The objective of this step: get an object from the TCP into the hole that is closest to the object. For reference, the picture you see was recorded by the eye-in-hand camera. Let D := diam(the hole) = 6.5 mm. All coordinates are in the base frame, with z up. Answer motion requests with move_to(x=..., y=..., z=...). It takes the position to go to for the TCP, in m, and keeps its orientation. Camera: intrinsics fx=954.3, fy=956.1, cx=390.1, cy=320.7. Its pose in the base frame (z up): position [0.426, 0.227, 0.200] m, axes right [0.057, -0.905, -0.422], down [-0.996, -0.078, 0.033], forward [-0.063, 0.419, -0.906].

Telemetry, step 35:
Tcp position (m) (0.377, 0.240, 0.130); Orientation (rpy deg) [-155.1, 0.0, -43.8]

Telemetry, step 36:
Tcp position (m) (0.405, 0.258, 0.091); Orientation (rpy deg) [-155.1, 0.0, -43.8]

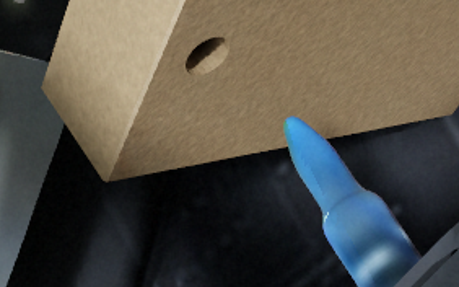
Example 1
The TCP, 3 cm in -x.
move_to(x=0.375, y=0.258, z=0.091)
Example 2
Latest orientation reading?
[-155.1, 0.0, -43.8]
